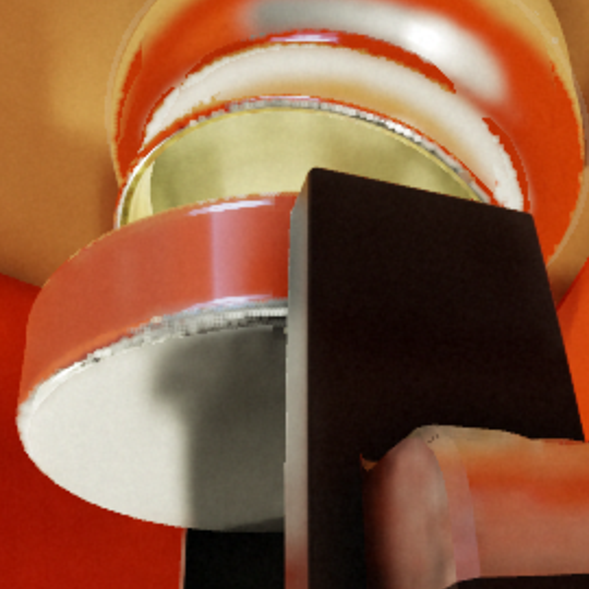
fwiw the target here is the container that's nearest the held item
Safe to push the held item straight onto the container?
Not yet. Swing the held item's tail end 16.6° left and 7.5° towards the camera, pivoting on its leading end. Then guide it straight on.
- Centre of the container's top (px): [307, 281]
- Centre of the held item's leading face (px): [283, 359]
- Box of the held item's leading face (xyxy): [27, 187, 533, 454]
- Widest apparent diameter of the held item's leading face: 506 px
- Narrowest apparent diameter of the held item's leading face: 264 px
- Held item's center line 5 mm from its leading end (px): [285, 394]
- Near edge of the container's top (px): [356, 107]
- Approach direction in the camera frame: [0.14, -0.63, 0.77]
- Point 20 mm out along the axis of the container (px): [276, 393]
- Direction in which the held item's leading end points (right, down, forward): [-0.11, -0.76, 0.64]
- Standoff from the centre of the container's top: 15.2 mm
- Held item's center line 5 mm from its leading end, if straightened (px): [274, 390]
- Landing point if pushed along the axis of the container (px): [306, 276]
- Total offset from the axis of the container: 0.8 mm
